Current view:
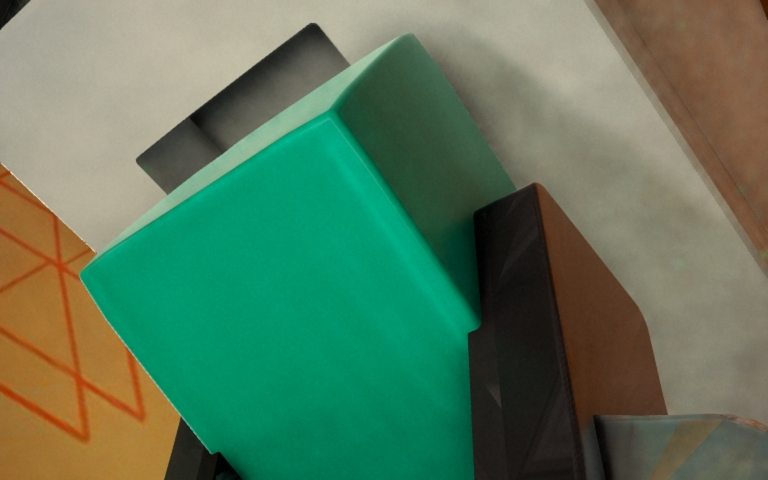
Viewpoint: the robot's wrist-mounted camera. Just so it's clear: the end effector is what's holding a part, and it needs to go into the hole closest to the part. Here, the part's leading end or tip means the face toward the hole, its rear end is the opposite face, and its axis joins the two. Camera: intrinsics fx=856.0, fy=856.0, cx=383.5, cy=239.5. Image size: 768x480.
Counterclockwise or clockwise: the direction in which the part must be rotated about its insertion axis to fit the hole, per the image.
counterclockwise

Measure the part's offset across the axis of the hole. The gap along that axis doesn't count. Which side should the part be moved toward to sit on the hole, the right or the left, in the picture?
left

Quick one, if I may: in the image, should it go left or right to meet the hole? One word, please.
left

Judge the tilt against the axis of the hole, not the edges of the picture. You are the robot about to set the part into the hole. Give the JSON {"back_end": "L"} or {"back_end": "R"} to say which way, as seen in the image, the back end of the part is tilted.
{"back_end": "L"}

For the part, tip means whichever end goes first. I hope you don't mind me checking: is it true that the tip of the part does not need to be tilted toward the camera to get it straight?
No

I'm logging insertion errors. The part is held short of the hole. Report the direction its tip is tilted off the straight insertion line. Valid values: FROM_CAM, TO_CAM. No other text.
FROM_CAM

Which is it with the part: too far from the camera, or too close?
Too close to the camera, 7.9 mm.

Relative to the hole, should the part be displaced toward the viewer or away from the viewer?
Away from the viewer

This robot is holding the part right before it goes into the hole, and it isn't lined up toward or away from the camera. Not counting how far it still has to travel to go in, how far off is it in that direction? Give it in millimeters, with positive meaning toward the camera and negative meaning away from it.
+7.9 mm
